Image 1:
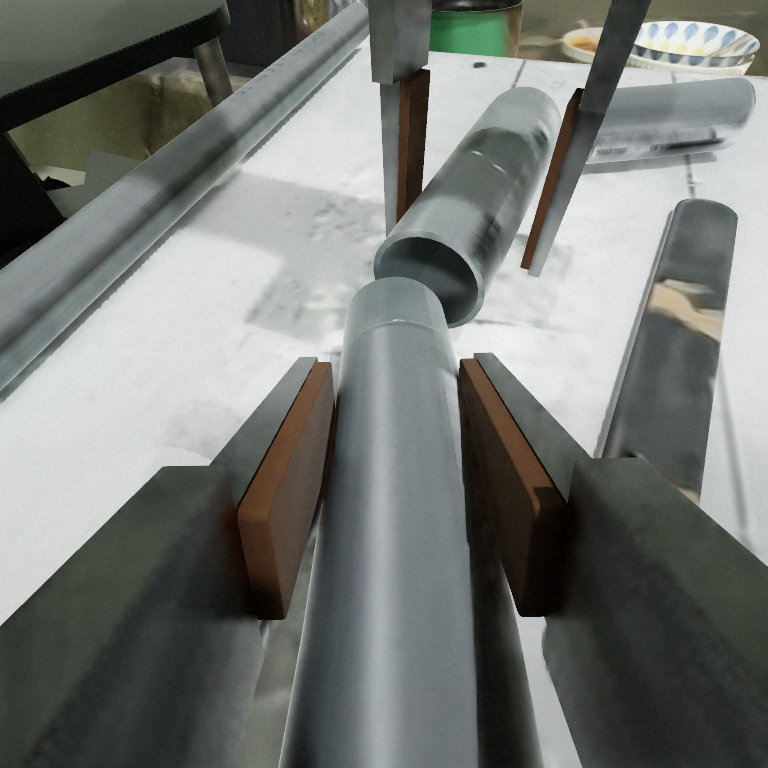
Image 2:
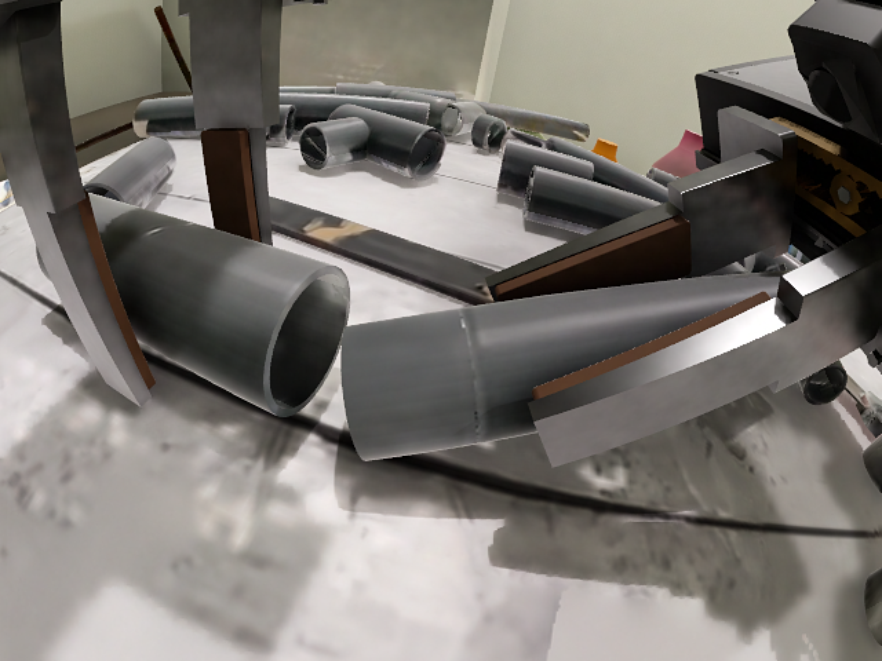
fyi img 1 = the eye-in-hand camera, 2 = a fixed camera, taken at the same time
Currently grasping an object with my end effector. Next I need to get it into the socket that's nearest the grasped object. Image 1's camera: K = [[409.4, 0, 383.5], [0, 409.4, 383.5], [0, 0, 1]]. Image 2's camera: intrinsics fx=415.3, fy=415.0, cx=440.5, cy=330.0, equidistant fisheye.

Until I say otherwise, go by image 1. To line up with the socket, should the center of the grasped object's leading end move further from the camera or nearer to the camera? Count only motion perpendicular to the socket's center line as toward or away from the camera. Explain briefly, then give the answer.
Image 1: leading end at (394, 322), socket at (426, 283)
Image 2: leading end at (358, 393), socket at (310, 342)
Let g be the gap along the axis, d the offset away from image 1's camera, and s the offset to the right in image 1
s ≈ -1.9 mm
In image 1 it looks 13.2 mm out along the axis: 0.7 g + 0.72 d + 0.01 s = 13.2
In image 2 it looks 5.7 mm across the axis (down is positive): 0.9 d - 0.43 s = 5.7
Solving: g = 13.3 mm, d = 5.4 mm
So: nearer
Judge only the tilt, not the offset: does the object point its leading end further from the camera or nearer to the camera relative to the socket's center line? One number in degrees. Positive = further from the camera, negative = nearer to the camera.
24
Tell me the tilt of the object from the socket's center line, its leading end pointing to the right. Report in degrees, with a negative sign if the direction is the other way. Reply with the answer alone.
-16
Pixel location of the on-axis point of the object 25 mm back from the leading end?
(396, 380)
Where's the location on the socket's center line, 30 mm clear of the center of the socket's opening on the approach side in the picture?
(380, 360)
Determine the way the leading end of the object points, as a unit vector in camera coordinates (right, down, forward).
[0.01, -0.63, 0.77]
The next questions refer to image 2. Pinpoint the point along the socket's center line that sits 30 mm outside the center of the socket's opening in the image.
(446, 396)
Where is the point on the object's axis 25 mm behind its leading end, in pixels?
(484, 376)
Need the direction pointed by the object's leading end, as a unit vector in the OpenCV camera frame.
[-0.99, 0.13, -0.02]
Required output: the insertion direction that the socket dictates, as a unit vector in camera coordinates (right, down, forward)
[-0.93, -0.34, 0.15]
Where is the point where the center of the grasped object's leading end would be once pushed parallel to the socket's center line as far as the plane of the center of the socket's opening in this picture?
(301, 368)
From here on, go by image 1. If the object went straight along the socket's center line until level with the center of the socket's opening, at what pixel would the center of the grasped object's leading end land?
(414, 291)
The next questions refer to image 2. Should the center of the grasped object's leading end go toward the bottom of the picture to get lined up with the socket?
no
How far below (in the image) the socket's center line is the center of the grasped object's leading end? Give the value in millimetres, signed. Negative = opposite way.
5.6
